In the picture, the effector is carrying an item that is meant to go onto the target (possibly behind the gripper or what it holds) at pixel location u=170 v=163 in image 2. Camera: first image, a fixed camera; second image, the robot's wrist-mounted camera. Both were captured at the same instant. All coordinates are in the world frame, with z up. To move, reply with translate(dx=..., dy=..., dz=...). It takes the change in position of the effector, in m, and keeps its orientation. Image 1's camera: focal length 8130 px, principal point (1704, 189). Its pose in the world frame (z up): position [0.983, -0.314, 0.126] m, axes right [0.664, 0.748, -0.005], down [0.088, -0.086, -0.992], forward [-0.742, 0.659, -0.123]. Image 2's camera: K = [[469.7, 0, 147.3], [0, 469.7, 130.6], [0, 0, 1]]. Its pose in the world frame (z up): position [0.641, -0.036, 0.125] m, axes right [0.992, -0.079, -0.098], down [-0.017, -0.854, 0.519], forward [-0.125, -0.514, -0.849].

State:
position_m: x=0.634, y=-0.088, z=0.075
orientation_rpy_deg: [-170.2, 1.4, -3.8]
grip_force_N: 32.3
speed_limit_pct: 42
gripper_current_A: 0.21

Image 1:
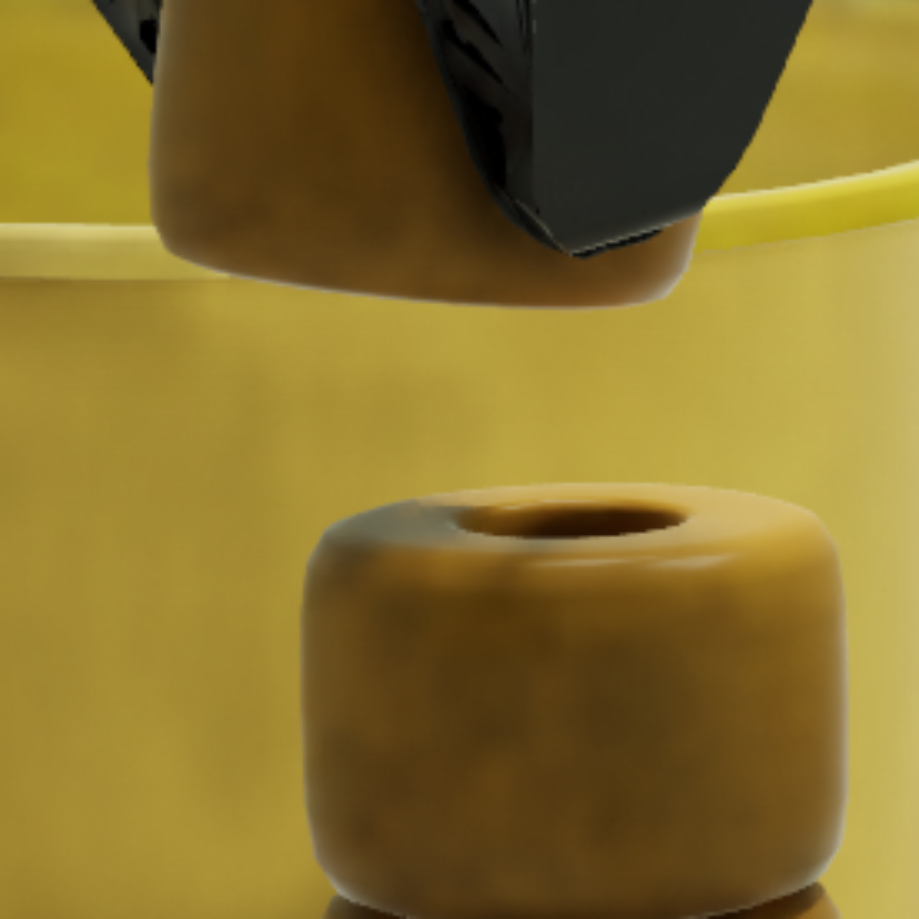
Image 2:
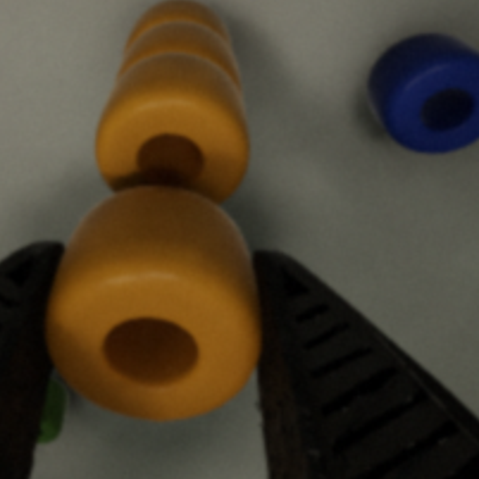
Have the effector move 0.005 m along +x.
translate(dx=0.005, dy=0.000, dz=0.000)
